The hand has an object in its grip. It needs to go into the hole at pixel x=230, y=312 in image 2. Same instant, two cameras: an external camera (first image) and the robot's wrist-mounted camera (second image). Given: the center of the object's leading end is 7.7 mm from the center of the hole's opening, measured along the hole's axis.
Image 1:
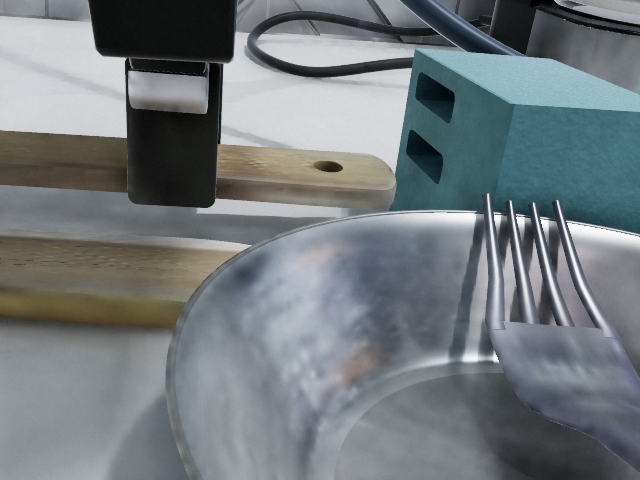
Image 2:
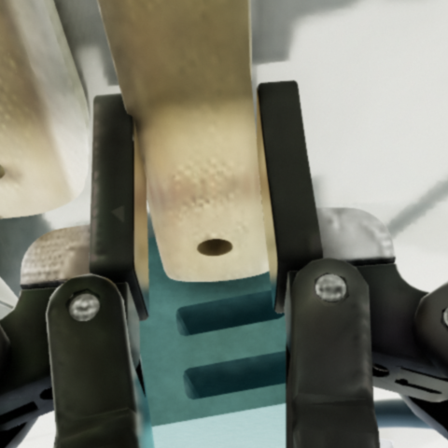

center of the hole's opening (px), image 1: (423, 155)
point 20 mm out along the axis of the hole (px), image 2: (218, 279)

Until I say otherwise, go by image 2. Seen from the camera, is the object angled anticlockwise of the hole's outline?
No

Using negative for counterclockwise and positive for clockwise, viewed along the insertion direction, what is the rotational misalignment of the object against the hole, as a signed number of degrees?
+4°

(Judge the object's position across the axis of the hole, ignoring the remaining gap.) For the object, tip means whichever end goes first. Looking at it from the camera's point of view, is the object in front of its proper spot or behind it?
behind

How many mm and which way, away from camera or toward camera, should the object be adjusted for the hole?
8.0 mm toward the camera.

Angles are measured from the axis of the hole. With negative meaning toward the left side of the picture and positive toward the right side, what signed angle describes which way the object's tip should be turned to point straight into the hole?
+5°
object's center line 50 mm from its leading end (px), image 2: (203, 158)
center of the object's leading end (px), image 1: (393, 181)
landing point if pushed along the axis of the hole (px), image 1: (418, 182)
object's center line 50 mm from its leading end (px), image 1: (214, 171)
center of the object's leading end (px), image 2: (221, 271)
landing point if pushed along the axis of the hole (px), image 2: (226, 284)
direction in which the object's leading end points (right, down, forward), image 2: [0.09, 0.48, 0.87]
